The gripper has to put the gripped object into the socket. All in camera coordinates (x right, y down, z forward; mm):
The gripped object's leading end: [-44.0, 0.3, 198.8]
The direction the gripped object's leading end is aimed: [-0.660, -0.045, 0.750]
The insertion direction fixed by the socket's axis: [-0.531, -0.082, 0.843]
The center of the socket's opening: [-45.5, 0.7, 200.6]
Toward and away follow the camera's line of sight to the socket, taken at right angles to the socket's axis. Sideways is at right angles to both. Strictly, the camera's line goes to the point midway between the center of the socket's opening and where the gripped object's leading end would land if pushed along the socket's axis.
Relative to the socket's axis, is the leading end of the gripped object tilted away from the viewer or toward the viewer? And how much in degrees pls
toward, 8.4 degrees

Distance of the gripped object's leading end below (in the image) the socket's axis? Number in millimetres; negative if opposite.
-1

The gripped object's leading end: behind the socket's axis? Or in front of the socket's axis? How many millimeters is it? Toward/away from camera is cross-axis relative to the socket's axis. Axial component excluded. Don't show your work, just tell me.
0 mm

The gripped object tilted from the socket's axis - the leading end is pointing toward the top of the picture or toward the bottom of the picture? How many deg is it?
down, 4.1 degrees
